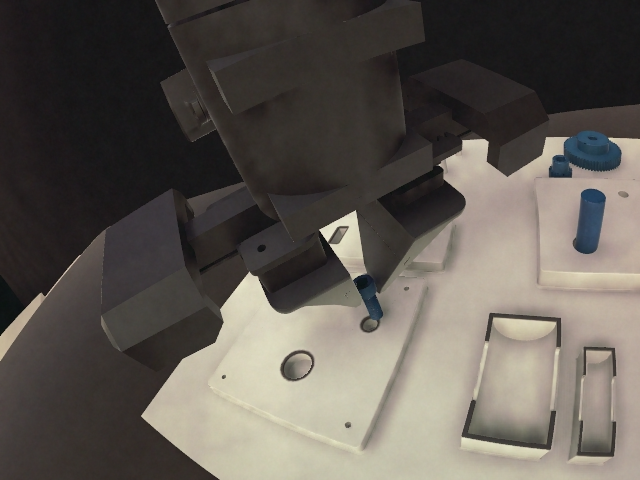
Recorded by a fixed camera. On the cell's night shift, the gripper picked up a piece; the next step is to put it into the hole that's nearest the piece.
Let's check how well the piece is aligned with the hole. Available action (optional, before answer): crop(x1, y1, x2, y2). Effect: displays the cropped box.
crop(320, 260, 420, 360)
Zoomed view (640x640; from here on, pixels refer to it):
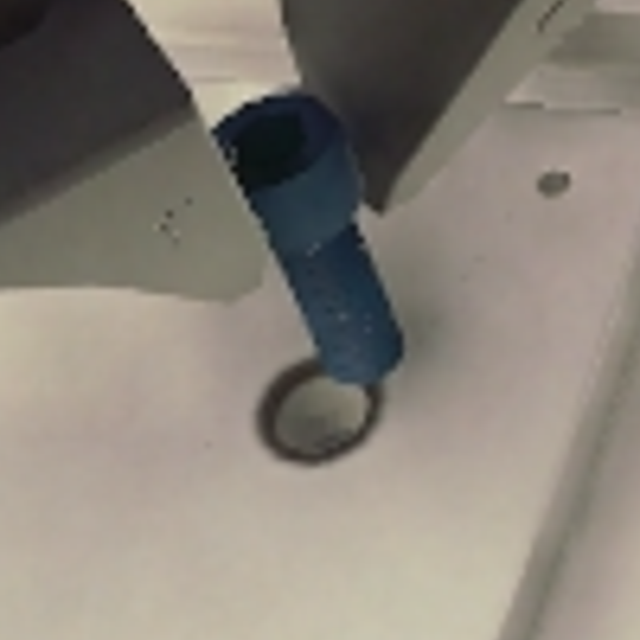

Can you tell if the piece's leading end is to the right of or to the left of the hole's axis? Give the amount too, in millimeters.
5.6 mm right

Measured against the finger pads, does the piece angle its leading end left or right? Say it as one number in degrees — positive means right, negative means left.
1

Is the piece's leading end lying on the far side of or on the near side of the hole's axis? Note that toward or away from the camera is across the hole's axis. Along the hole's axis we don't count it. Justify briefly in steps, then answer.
Leading end at [364, 355], hole at [319, 409]
Gap along the axis ≈ 1.2 mm
Pushed straight in, it lands at [367, 362]
Its miss has a component of 25.7 px to the far side
Scale that way ≈ 8.2 px/mm
Offset = 25.7 / 8.2 = 3.1 mm
Answer: far side

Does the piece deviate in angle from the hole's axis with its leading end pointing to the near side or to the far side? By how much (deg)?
5° to the near side

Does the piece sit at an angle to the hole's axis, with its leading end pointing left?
no
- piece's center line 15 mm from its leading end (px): [315, 243]
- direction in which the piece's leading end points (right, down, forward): [0.39, 0.79, 0.47]
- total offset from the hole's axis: 6.4 mm
